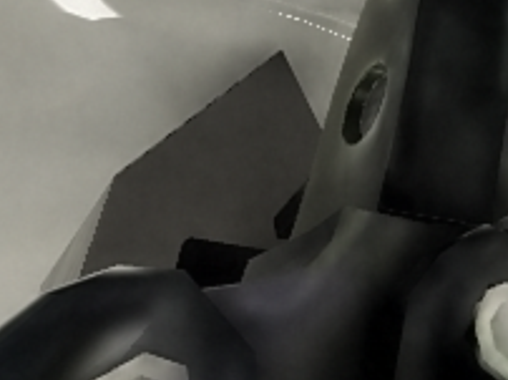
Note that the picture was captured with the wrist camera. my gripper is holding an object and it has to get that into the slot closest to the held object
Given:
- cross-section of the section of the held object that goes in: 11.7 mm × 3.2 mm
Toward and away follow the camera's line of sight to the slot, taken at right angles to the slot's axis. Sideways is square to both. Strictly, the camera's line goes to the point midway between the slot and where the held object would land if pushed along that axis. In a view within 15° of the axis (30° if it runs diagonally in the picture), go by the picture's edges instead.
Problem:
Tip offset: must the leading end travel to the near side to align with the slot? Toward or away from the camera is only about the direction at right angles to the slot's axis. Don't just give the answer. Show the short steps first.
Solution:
Leading end at [309, 223], slot at [238, 275]
Gap along the axis ≈ 4.2 mm
Pushed straight in, it lands at [296, 237]
Its miss has a component of 67.1 px to the far side
Scale that way ≈ 7.21 px/mm
Offset = 67.1 / 7.21 = 9.3 mm
Answer: yes
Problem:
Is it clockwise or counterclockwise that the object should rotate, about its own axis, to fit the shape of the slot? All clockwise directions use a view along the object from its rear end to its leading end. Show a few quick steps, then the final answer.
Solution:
Across its leading end, its midline runs from [306, 213] to [311, 233]
Matched to the slot, that would run from [310, 213] to [307, 233]
So it's rolled about 22° counterclockwise
Answer: clockwise
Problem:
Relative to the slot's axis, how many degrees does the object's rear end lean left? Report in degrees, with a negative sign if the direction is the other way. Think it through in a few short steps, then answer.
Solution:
Leading end at [309, 223]
10 mm back along its center line: [340, 188]
If it were straight, that would be at [341, 187]
The difference has a component of 0.1 px left
At about 7.21 px/mm, that's 0.1 / 7.21 = 0.0 mm
Its rear end leans asin(0.0 / 10) = 0° that way
Answer: 0
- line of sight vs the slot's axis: 30°
